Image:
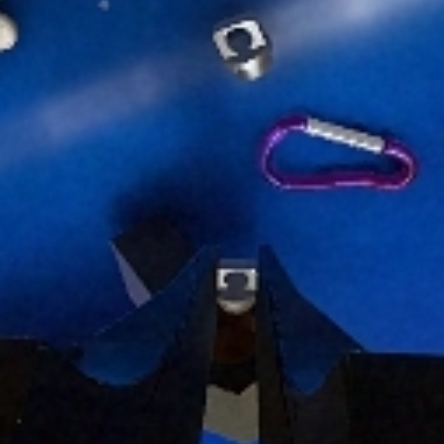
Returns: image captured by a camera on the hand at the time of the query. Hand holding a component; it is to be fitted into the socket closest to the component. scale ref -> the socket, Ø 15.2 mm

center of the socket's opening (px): [230, 333]
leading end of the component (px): [236, 298]
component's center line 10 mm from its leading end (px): [236, 273]
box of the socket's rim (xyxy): [202, 309, 259, 360]
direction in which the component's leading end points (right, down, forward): [-0.01, 0.78, 0.63]
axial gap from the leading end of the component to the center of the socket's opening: 5.2 mm
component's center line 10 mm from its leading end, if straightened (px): [233, 276]
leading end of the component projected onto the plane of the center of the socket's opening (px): [237, 310]
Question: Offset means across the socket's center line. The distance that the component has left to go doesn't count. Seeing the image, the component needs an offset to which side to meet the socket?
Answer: The left
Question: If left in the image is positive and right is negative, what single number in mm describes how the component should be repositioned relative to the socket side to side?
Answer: +2.8 mm
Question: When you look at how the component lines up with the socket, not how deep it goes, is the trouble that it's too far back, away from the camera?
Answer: Yes
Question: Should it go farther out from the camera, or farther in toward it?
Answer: Farther in toward the camera, 6.9 mm.
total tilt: 8 deg
